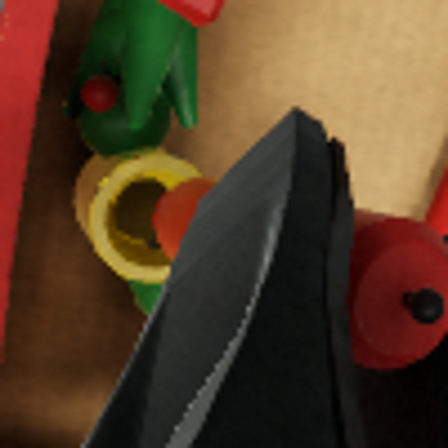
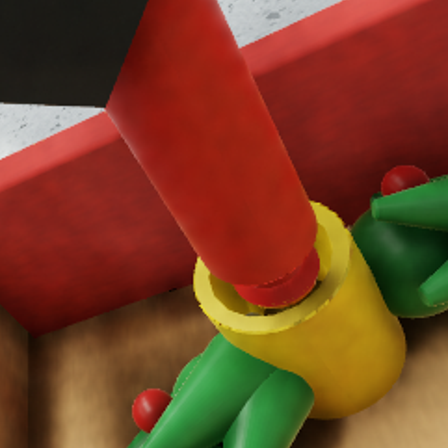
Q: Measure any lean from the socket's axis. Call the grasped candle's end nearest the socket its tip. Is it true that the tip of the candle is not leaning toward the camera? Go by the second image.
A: Yes
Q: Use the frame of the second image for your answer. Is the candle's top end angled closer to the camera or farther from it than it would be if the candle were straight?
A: It's angled closer to the camera.
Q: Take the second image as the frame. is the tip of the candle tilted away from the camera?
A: yes
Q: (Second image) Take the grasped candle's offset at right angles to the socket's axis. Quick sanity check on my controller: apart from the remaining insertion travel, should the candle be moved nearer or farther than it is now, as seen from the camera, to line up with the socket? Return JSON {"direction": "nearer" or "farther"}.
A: {"direction": "farther"}
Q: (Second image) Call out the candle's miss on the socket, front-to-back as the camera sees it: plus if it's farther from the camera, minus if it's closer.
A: -5 mm
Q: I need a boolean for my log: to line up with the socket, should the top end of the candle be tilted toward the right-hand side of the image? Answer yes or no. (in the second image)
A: no
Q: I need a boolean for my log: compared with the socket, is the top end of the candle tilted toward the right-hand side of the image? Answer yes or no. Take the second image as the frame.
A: yes
